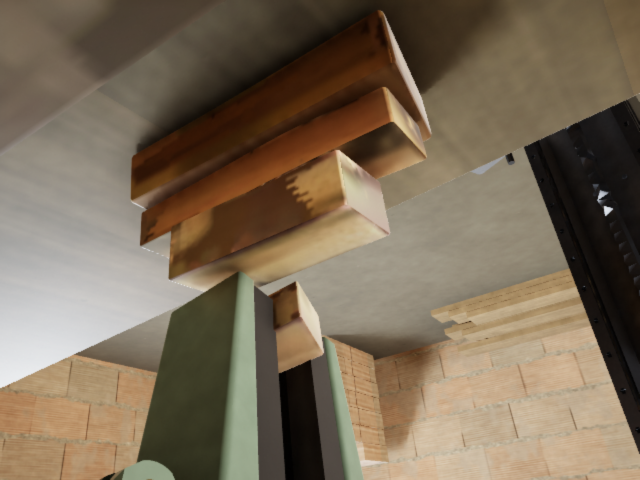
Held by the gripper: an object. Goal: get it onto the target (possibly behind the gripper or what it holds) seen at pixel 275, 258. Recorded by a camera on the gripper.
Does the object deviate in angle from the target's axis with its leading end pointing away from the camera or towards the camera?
Away

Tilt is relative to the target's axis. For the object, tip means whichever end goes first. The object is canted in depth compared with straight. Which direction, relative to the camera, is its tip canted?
Away from the camera

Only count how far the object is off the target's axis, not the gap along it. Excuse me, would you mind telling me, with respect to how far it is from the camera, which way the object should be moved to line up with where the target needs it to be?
Nearer the camera

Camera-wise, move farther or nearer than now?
Nearer
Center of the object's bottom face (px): (274, 312)
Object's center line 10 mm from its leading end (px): (277, 345)
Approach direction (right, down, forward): [-0.10, -0.86, 0.49]
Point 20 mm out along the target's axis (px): (280, 348)
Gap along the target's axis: 3.9 mm
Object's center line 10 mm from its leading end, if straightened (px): (277, 352)
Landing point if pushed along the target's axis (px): (274, 298)
